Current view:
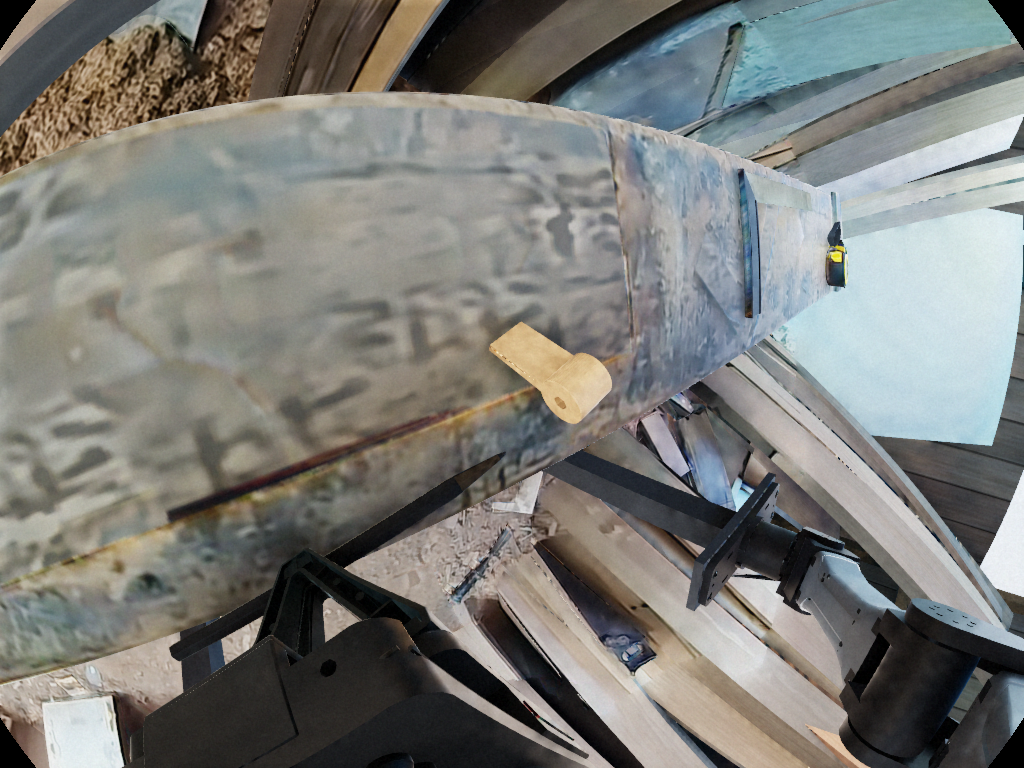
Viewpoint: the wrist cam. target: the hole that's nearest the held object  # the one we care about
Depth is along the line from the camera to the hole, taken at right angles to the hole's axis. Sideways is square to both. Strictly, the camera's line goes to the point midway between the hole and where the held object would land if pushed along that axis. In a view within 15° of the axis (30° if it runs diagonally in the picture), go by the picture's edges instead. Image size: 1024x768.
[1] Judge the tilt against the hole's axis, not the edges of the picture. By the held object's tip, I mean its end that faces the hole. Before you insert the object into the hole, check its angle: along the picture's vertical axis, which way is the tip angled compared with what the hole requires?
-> Down
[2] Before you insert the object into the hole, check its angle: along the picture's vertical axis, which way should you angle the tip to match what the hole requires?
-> Up
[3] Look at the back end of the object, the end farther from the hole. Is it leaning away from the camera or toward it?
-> Away
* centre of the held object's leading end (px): (505, 452)
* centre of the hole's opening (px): (560, 403)
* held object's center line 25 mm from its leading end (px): (445, 491)
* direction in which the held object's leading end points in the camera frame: [0.81, -0.51, 0.29]
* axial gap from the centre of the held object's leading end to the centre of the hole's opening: 29.1 mm
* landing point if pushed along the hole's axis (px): (560, 402)
